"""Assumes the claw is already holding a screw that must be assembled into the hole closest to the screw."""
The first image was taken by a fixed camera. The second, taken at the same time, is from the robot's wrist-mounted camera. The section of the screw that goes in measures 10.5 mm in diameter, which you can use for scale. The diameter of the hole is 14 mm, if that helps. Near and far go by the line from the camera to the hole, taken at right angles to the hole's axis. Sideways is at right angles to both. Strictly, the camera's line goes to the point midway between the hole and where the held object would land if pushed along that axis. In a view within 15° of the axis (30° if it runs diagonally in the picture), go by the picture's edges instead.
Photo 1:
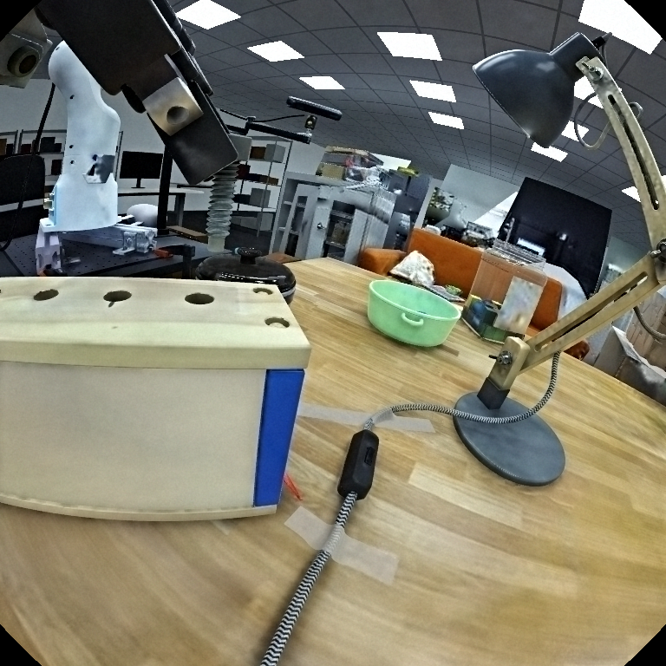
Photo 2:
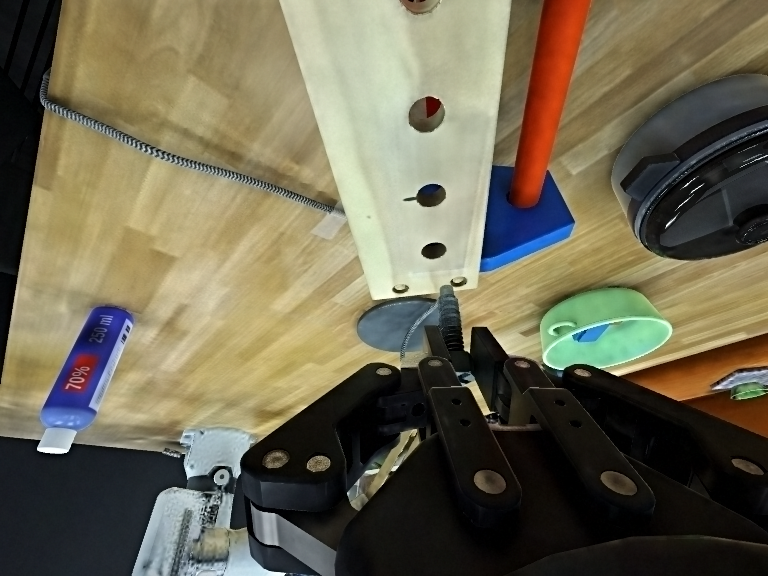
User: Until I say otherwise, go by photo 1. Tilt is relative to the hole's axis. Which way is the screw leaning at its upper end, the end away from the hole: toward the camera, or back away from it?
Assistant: Toward the camera
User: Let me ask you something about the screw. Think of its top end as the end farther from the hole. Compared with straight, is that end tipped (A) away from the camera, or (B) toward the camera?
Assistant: B
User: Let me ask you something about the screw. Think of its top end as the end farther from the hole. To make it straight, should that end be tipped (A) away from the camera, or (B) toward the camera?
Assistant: A
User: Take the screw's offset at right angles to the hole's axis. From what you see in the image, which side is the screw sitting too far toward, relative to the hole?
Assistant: The right
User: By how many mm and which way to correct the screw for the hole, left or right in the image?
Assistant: 5.8 mm left
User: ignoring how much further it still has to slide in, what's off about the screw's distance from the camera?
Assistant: it's too far
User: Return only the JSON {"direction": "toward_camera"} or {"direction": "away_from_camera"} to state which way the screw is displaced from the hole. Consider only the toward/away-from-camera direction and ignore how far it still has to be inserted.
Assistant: {"direction": "away_from_camera"}
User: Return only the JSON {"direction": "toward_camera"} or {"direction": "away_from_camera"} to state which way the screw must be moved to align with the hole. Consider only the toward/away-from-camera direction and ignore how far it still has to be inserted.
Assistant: {"direction": "toward_camera"}
